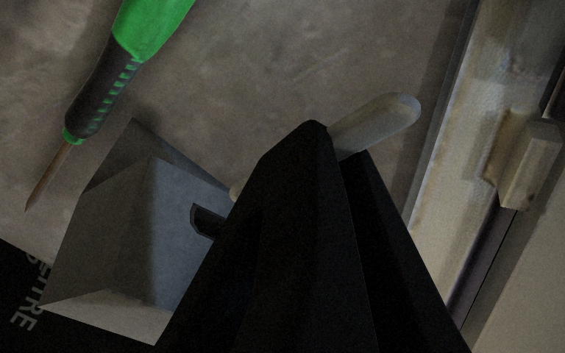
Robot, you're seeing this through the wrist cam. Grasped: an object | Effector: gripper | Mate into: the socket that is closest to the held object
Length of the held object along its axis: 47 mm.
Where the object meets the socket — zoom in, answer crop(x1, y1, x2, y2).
crop(160, 150, 280, 270)
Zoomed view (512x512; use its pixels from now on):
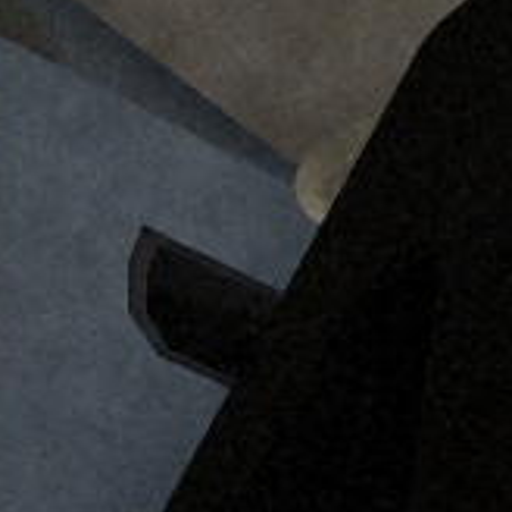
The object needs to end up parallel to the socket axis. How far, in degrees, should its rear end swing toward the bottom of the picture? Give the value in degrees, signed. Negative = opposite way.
+5
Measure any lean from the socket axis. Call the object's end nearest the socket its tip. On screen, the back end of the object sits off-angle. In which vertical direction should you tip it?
Down
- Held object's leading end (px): (329, 222)
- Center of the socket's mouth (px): (221, 323)
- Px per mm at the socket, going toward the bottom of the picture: 21.4
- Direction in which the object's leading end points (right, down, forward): [-0.53, 0.30, 0.79]
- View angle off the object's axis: 33°
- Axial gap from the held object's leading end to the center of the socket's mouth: 11 mm
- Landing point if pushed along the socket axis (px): (204, 269)
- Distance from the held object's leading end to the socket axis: 3 mm
